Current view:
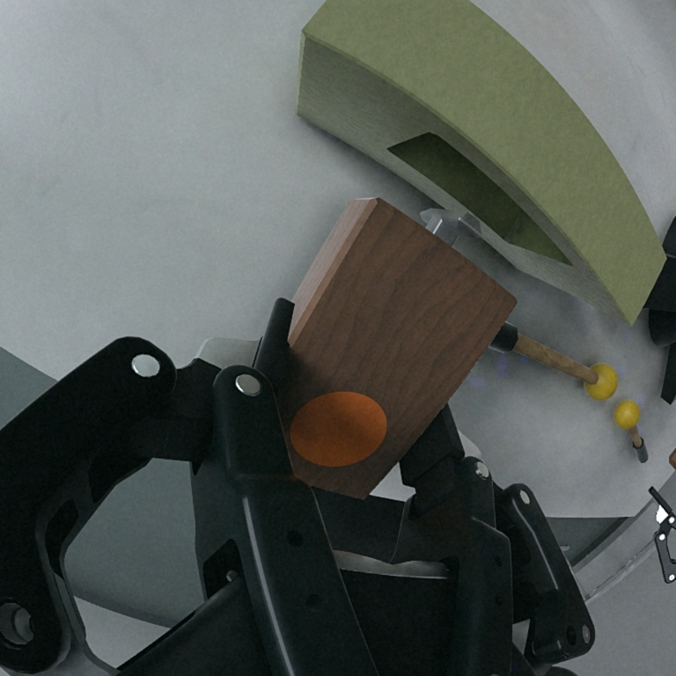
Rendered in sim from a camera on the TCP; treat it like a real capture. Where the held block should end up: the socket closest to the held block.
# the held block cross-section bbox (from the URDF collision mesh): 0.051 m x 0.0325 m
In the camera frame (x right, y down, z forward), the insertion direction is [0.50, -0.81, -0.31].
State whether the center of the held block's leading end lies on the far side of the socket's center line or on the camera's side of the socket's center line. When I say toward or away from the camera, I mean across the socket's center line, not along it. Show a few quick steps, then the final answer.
Leading end at (453, 213), socket at (481, 200)
Gap along the axis ≈ 6.0 mm
Pushed straight in, it lands at (463, 197)
Its miss has a component of 6.7 px away from the camera
Scale that way ≈ 0.88 px/mm
Offset = 6.7 / 0.88 = 7.6 mm
=> far side
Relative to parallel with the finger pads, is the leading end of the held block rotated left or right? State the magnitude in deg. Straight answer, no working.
0°
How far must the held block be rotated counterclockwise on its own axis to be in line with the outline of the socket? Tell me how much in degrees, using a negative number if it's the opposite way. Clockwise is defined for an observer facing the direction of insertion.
-2
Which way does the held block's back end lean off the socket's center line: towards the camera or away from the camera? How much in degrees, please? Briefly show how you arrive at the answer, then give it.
If it were straight, the held block would be seen about 79° from end-on
It's seen about 78° from end-on
Its back end leans 79 - 78 = 1° towards the camera, so its leading end points away from the camera
=> 1° towards
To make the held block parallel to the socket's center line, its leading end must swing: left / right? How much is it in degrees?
0°
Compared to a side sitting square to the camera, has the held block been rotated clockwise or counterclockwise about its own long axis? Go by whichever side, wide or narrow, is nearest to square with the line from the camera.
clockwise
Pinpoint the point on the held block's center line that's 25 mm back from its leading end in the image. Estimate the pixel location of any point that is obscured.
(408, 284)
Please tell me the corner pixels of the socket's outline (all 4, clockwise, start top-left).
(384, 148), (432, 130), (575, 268), (506, 242)
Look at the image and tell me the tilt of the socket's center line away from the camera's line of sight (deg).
74
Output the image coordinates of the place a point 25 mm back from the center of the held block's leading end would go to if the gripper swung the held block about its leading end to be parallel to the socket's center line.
(408, 284)
